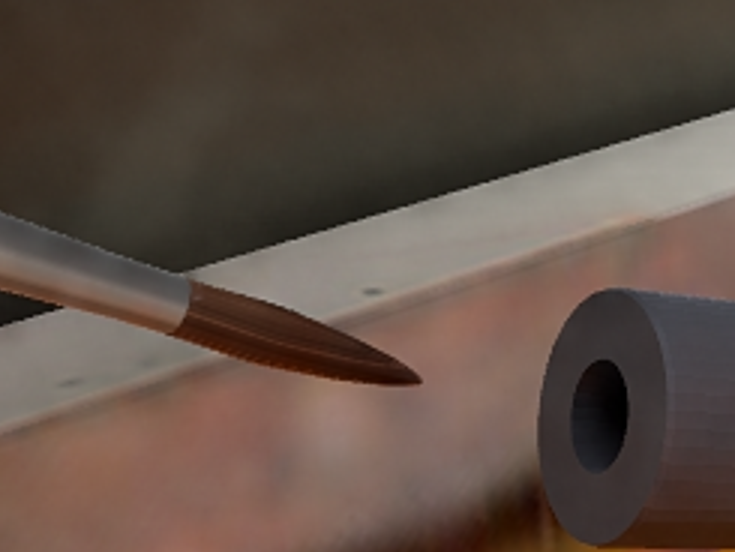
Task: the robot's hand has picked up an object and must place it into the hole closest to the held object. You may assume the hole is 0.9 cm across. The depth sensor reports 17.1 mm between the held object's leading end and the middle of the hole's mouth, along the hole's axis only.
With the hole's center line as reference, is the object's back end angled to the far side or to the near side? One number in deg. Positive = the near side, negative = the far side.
7
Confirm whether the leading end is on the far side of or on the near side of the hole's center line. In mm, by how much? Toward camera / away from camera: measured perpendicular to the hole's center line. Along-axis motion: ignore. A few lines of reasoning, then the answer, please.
Leading end at [419, 381], hole at [598, 415]
Gap along the axis ≈ 17.1 mm
Pushed straight in, it lands at [628, 396]
Its miss has a component of 27.5 px to the near side
Scale that way ≈ 6.56 px/mm
Offset = 27.5 / 6.56 = 4.2 mm
Answer: near side, 4.2 mm
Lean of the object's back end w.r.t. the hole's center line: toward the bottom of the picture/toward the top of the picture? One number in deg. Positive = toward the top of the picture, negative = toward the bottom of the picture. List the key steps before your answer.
Leading end at [419, 381]
20 mm back along its center line: [154, 299]
If it were straight, that would be at [127, 359]
The difference has a component of 61.5 px toward the top of the picture
At about 15.78 px/mm, that's 61.5 / 15.78 = 3.9 mm
Its back end leans asin(3.9 / 20) = 11° that way, so its leading end points toward the bottom of the picture
Answer: 11
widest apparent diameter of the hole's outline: 114 px
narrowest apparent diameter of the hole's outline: 57 px
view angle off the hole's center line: 60 deg
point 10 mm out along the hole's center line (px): [482, 408]
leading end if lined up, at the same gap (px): [393, 402]
